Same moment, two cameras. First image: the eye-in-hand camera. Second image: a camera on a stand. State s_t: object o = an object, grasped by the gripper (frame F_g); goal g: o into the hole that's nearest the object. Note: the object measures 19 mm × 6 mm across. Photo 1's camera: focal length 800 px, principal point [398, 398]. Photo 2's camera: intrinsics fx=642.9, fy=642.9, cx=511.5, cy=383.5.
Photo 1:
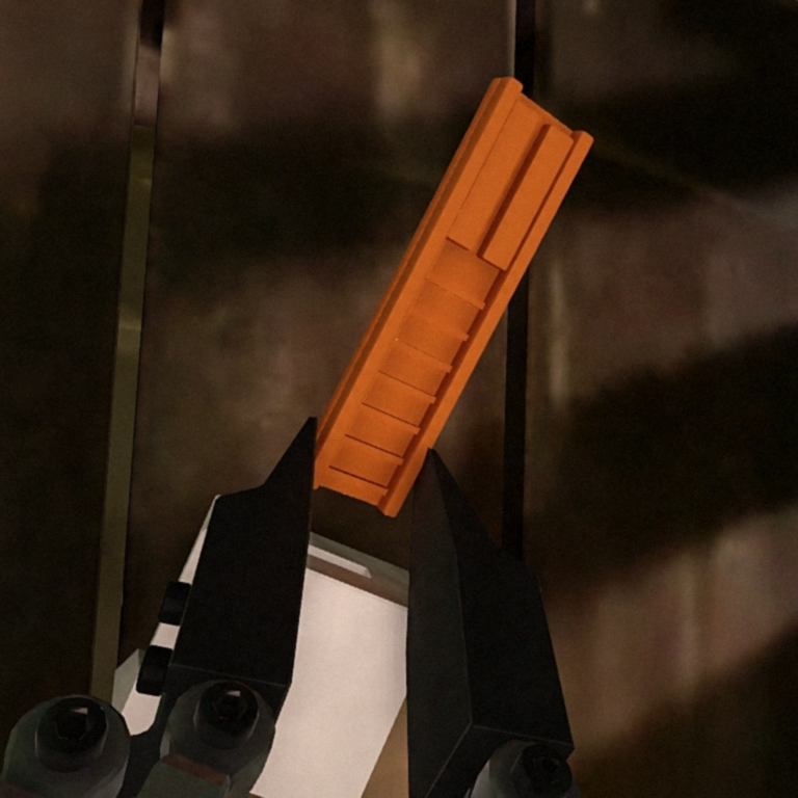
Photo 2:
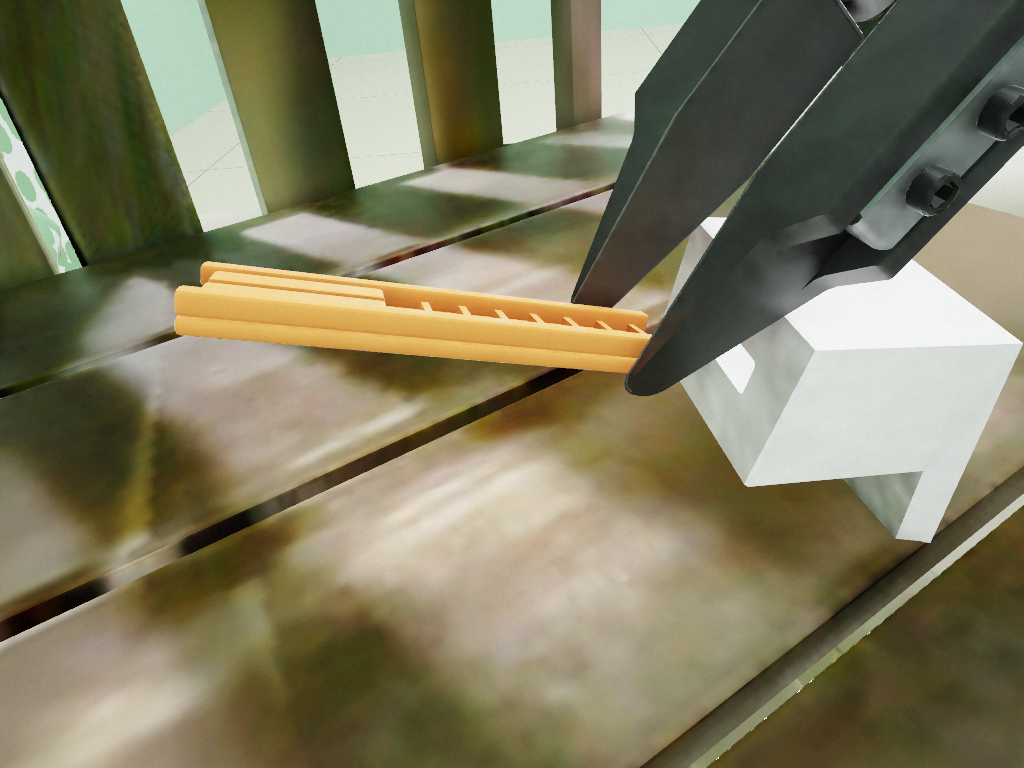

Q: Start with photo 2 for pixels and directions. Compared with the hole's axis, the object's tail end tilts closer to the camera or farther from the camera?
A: closer
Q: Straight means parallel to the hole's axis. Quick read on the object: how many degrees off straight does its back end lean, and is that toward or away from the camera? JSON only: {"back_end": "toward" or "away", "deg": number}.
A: {"back_end": "toward", "deg": 2}
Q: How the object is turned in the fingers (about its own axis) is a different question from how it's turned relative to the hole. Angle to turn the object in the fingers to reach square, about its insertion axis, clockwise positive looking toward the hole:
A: +17°
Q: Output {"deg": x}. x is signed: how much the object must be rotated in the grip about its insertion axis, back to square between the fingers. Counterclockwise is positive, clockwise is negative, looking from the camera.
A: {"deg": -17}
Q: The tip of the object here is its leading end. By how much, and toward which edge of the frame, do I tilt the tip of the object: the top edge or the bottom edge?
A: 7° toward the top edge
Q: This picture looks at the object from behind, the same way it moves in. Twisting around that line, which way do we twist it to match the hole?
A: Clockwise.
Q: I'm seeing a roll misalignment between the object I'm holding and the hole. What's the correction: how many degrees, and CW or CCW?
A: 19° CW
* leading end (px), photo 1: [344, 496]
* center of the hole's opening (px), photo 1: [317, 552]
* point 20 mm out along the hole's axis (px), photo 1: [364, 445]
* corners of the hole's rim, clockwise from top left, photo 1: [264, 526], [367, 568], [371, 578], [263, 535]
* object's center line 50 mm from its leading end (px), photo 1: [481, 231]
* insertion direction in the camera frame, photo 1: [-0.41, 0.91, 0.00]
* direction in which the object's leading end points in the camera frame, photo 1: [-0.46, 0.88, 0.11]
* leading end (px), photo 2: [663, 342]
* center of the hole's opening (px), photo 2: [721, 343]
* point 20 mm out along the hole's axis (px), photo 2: [611, 346]
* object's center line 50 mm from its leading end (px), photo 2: [356, 311]
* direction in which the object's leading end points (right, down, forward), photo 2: [0.96, 0.07, 0.28]
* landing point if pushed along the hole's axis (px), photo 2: [720, 341]
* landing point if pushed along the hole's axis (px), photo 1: [319, 553]
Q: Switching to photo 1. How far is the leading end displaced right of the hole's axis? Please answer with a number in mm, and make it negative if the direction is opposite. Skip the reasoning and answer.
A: 0.4
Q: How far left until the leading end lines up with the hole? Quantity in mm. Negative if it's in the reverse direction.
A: 0.4
